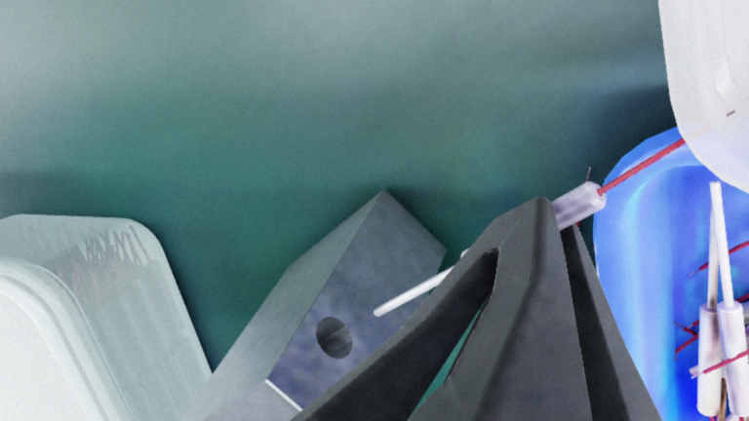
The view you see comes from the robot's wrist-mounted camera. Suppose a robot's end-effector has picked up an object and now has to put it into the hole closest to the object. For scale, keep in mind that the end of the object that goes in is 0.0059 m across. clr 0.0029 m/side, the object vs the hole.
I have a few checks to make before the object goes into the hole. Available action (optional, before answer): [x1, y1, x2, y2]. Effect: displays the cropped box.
[240, 200, 450, 410]
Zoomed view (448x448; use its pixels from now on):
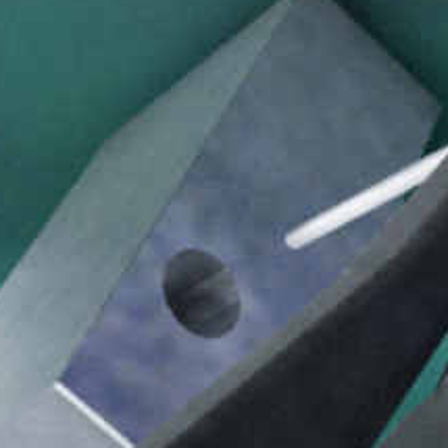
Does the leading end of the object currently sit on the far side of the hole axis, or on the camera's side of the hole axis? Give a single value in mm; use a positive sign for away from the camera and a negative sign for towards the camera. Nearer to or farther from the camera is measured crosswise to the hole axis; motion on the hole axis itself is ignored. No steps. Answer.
10
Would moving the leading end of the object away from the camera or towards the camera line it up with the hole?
towards
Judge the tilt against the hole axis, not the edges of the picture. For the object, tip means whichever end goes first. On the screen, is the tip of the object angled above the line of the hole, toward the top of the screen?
Yes
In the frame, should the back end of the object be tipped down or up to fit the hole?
up
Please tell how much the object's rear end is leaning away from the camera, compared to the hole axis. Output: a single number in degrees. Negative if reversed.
-5
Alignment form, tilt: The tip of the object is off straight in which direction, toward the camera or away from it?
The tip is off straight by 5° away from the camera.
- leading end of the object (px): x=291, y=241
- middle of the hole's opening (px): x=202, y=292
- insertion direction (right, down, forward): [-0.62, 0.49, 0.62]
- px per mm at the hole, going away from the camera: 6.0
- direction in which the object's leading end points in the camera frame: [-0.59, 0.43, 0.69]
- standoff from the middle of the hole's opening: 9 mm
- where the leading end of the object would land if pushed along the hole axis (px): x=250, y=267
